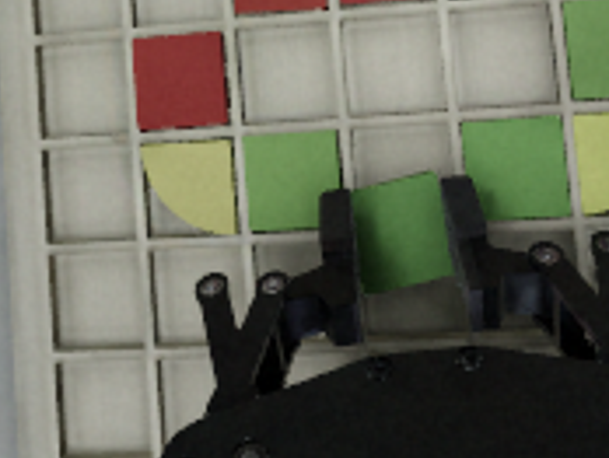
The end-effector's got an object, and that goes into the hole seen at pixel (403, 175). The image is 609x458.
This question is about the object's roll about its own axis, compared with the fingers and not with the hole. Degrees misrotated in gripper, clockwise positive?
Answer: -7.6°
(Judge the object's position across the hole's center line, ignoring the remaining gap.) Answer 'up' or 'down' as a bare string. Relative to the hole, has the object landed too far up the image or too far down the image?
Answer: down
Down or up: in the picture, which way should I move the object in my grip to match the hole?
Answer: up
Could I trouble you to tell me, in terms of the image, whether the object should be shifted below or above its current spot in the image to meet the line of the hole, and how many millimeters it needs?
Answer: Above, 13 mm
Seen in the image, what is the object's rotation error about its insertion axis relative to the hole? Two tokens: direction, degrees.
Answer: anticlockwise 9.8
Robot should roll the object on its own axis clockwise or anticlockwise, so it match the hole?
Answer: clockwise
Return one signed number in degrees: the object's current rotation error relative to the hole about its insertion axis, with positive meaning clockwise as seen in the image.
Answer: -9.8
